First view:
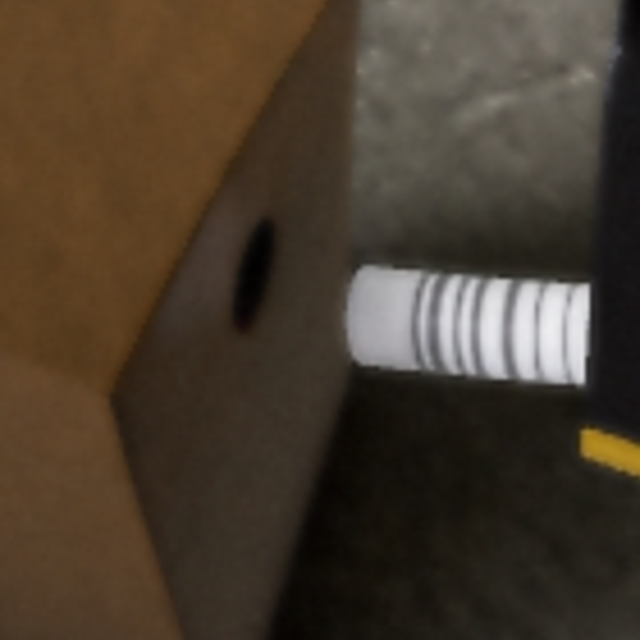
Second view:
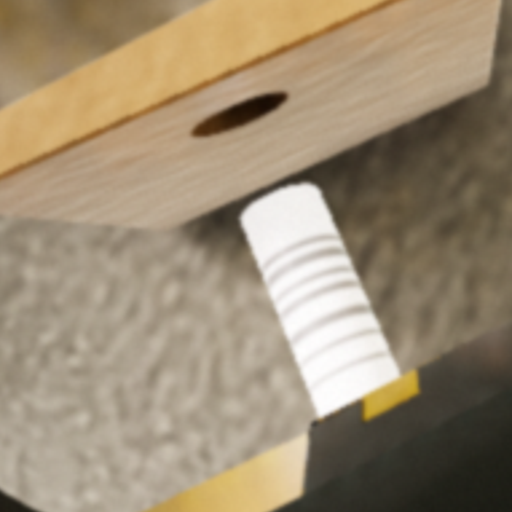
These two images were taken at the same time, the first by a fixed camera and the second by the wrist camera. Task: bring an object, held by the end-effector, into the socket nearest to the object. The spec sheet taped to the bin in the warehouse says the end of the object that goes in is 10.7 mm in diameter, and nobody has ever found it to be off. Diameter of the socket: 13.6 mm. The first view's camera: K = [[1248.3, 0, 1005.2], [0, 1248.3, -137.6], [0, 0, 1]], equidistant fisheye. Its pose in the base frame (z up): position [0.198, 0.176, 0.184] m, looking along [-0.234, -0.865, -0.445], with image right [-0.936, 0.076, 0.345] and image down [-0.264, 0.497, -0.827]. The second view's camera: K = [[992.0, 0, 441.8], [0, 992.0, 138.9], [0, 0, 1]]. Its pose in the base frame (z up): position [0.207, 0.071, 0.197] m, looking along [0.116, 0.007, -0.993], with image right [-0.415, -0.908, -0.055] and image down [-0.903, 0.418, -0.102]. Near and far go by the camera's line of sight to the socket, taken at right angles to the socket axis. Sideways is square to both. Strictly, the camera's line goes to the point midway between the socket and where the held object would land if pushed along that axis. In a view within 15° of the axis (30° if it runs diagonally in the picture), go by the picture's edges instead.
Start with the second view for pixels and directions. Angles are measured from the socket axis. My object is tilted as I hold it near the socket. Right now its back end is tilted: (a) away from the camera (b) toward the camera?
b
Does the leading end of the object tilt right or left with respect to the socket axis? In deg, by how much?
right, 0.7°
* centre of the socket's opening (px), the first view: (254, 275)
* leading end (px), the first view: (363, 315)
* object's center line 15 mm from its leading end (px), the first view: (493, 327)
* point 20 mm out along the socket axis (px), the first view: (424, 327)
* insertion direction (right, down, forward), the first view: [-0.94, -0.26, -0.23]
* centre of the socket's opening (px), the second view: (240, 114)
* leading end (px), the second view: (280, 205)
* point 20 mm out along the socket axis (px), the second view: (301, 254)
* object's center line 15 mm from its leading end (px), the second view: (323, 308)
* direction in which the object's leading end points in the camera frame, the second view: [-0.42, -0.84, 0.35]
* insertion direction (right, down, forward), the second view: [-0.41, -0.90, 0.12]
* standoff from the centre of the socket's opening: 13.0 mm
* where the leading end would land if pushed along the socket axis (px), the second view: (241, 115)
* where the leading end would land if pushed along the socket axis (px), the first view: (254, 280)
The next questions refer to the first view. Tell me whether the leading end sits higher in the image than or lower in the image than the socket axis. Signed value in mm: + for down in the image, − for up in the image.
+0.5
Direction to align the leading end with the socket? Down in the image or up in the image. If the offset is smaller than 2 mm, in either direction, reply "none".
none
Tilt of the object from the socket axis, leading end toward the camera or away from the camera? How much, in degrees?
away, 10.5°
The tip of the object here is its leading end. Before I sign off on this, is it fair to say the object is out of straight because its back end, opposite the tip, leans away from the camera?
No
